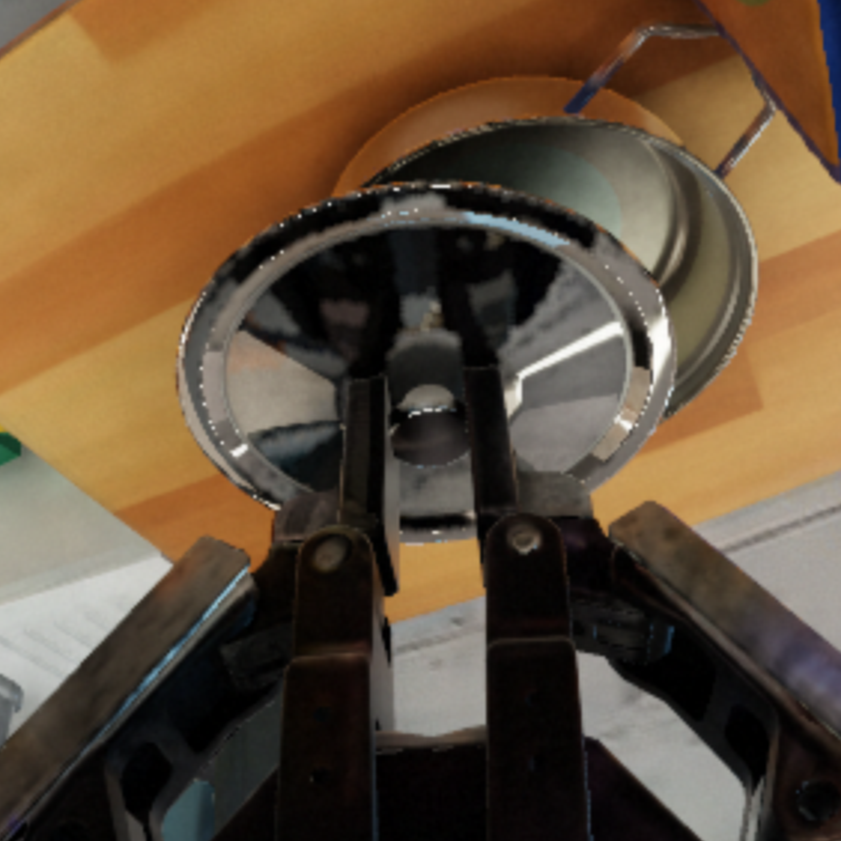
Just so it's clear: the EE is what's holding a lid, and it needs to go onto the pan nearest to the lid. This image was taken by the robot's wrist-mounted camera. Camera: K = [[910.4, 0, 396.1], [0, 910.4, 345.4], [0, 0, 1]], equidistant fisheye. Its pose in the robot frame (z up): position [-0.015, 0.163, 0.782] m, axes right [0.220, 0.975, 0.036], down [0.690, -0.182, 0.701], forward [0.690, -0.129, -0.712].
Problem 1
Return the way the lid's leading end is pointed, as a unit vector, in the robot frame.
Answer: [0.03, 0.01, -1.00]
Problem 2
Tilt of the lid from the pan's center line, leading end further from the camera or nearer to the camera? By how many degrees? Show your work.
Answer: Leading end at [428, 388]
10 mm back along its center line: [431, 425]
If it were straight, that would be at [431, 426]
The difference has a component of 1.1 px nearer to the camera
At about 3.41 px/mm, that's 1.1 / 3.41 = 0.3 mm
Its back end leans asin(0.3 / 10) = 2° that way, so its leading end points further from the camera
=> Further, 2°
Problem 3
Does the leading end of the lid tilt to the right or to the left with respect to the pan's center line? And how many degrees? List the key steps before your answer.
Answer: Leading end at [428, 388]
10 mm back along its center line: [431, 425]
If it were straight, that would be at [431, 426]
The difference has a component of 0.5 px to the left
At about 5.25 px/mm, that's 0.5 / 5.25 = 0.1 mm
Its back end leans asin(0.1 / 10) = 1° that way, so its leading end points to the right
=> Right, 1°
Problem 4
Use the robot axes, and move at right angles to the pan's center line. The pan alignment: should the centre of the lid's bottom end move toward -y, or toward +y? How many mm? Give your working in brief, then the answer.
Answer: Move to the right ≈ 22.9 mm, along [0.05, 1.00, 0.00]
Move further from the camera ≈ 1.2 mm, along [1.00, -0.05, 0.00]
y: 22.9 × 1.0 + 1.2 × -0.05 = 22.8 mm
=> +y, 22.8 mm
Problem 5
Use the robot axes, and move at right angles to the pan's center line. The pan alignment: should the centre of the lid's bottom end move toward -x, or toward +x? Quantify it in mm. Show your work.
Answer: Move to the right ≈ 22.9 mm, along [0.05, 1.00, 0.00]
Move further from the camera ≈ 1.2 mm, along [1.00, -0.05, 0.00]
x: 22.9 × 0.05 + 1.2 × 1.0 = 2.3 mm
=> +x, 2.3 mm
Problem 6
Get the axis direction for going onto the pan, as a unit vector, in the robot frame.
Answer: [0.00, 0.00, -1.00]
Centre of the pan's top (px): [533, 323]
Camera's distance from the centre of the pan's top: 19.1 cm
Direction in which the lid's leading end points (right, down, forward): [-0.02, -0.68, 0.73]
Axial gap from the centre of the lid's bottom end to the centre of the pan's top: 15.0 mm
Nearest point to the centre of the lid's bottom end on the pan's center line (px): [543, 375]
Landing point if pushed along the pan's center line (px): [424, 335]
